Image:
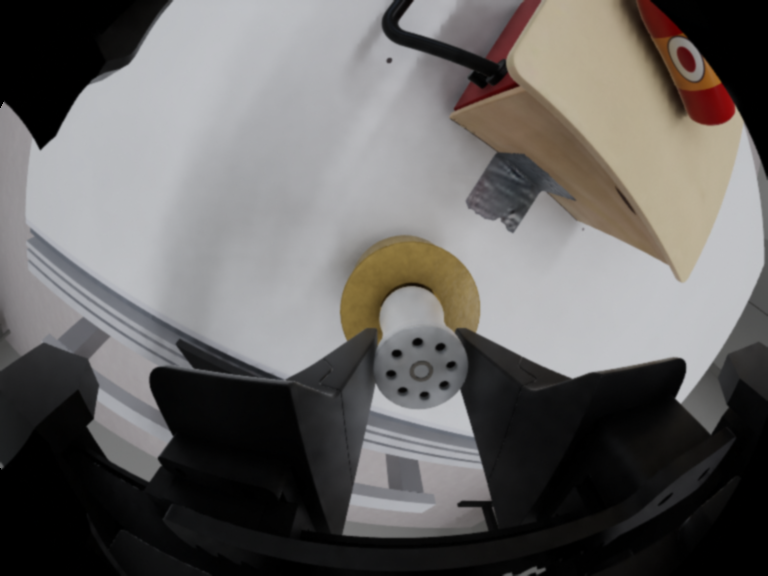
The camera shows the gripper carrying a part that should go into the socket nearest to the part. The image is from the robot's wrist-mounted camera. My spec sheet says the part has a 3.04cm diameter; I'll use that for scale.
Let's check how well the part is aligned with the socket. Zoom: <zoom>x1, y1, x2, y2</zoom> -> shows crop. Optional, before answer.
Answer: <zoom>350, 260, 520, 430</zoom>
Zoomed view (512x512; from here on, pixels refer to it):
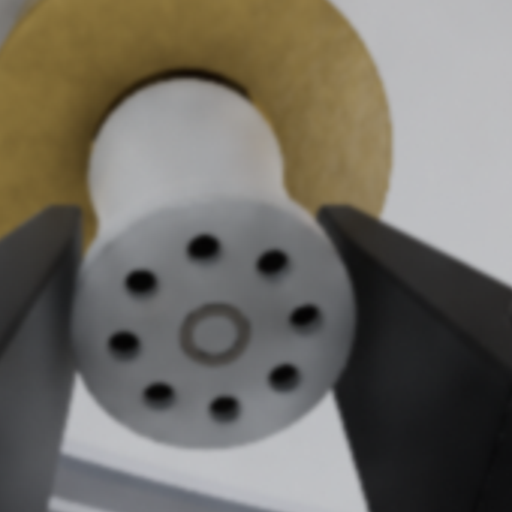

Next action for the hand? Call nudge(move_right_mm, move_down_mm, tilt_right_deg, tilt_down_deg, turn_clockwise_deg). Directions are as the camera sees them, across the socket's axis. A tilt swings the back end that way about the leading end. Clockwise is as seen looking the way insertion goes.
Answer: nudge(0.2, -0.5, 1, -3, 0)

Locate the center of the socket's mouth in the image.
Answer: (185,162)

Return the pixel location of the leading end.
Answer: (184,169)

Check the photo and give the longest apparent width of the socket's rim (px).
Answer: 189

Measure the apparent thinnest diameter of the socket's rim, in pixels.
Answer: 182

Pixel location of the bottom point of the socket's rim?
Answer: (182,252)

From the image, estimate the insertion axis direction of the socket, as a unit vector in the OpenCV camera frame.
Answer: [0.02, -0.15, 0.99]

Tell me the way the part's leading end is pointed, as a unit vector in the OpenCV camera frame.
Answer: [0.03, -0.21, 0.98]

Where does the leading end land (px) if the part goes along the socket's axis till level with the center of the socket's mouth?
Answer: (183,165)

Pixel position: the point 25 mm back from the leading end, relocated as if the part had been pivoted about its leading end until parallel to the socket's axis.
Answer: (198,215)
